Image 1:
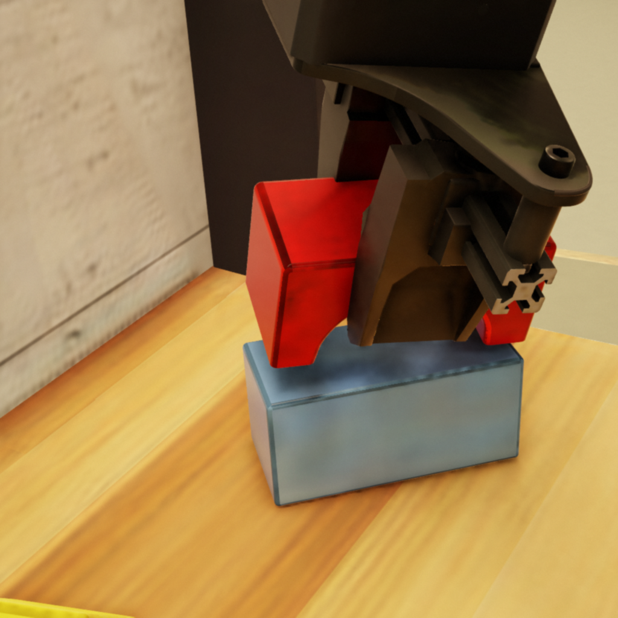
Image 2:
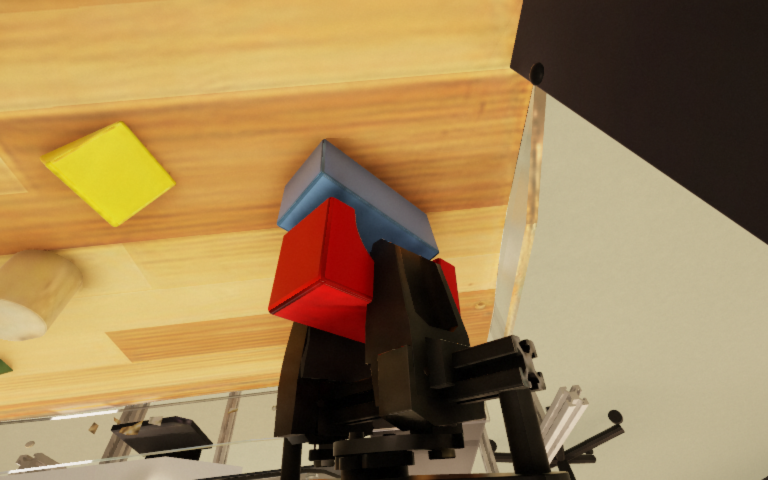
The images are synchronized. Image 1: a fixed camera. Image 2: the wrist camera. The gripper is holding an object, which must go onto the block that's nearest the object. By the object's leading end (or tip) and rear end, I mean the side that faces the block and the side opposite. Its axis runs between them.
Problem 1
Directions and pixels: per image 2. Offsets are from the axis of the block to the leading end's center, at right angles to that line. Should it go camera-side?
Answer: No.
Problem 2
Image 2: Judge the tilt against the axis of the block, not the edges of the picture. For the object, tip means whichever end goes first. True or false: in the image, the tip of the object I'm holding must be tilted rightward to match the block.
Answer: False
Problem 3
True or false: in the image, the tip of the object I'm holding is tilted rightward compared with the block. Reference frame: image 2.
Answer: True
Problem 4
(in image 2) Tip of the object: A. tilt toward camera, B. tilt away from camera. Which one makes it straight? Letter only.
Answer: B
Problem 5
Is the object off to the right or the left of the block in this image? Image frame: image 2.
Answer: The right
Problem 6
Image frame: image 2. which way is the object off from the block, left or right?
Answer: right
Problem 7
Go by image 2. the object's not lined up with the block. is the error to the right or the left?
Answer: to the right
